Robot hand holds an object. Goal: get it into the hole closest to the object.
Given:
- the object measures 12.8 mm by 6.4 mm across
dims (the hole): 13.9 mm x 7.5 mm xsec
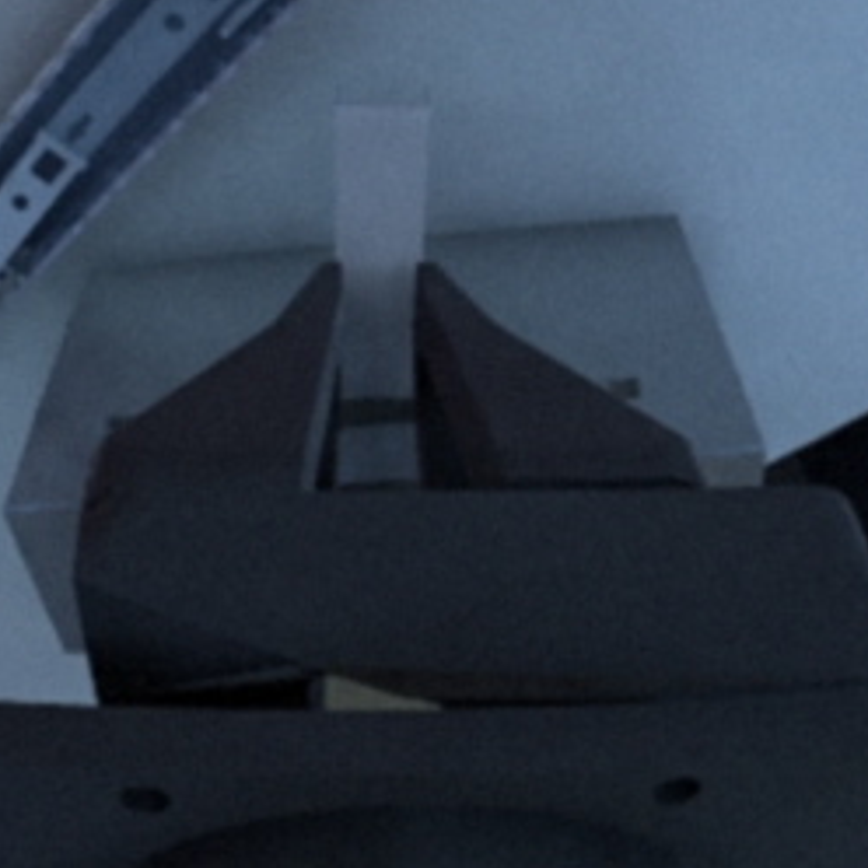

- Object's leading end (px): (376, 384)
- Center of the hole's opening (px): (379, 410)
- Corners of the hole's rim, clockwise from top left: (338, 399), (421, 392), (422, 421), (336, 428)
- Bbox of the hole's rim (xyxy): [336, 392, 422, 428]
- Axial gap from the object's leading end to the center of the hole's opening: 3.9 mm
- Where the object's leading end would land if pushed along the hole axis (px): (378, 403)
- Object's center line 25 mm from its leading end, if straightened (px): (357, 254)

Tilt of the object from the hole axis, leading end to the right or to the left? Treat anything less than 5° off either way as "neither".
Left

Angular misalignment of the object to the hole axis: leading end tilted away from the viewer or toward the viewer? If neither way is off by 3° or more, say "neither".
neither

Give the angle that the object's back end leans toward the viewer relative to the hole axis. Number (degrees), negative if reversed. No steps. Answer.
1
